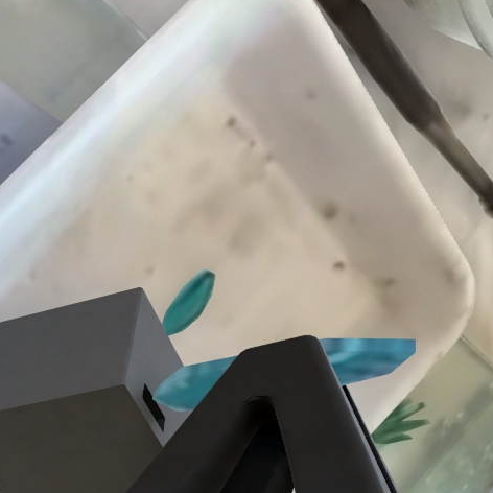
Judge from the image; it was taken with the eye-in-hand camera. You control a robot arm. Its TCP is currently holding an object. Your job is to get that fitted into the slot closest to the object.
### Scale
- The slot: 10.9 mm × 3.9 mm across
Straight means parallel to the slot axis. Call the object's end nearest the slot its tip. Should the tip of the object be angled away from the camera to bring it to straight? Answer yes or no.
no
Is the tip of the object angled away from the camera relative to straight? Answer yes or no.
yes
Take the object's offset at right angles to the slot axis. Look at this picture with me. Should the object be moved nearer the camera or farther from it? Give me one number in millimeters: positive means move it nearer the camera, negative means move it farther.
-2 mm
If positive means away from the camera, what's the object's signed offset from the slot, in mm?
-2 mm
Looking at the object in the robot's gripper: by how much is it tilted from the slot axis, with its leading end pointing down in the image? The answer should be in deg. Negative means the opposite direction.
-1.1
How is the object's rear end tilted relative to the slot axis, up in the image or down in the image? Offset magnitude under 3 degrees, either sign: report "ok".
ok
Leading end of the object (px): (156, 396)
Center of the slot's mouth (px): (154, 408)
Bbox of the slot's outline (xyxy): [142, 382, 165, 433]
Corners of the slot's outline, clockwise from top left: (144, 382), (165, 417), (163, 433), (142, 397)
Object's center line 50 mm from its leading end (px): (410, 349)
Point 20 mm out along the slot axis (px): (250, 388)
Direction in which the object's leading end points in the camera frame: [-0.84, 0.26, 0.48]
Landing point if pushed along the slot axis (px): (147, 397)
